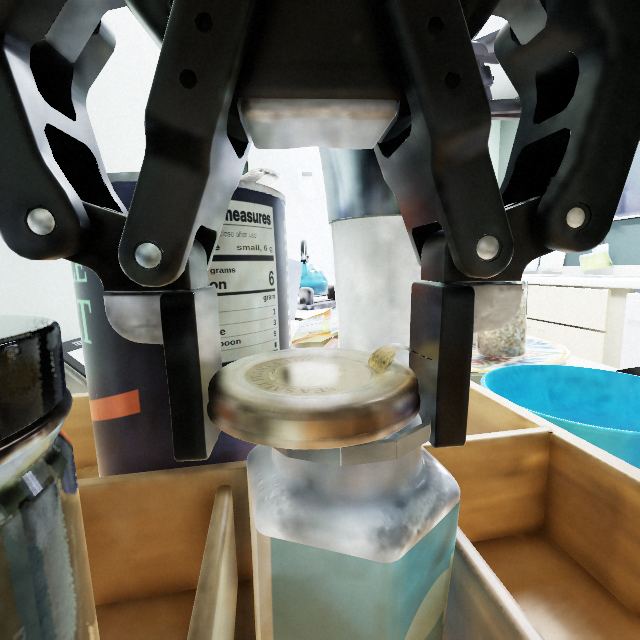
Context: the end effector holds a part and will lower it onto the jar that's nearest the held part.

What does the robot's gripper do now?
Move the part 7.2 mm to the right and 3.3 mm away from the viewer. Then slide it straight on.
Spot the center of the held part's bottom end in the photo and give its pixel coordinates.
(314, 397)
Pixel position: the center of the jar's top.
(343, 403)
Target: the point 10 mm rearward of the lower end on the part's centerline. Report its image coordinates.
(313, 357)
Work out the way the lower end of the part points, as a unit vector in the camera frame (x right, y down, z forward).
[0.02, 0.99, 0.16]
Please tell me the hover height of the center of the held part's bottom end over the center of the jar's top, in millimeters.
3.0 mm
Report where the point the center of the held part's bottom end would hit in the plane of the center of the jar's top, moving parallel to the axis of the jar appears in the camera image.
(314, 409)
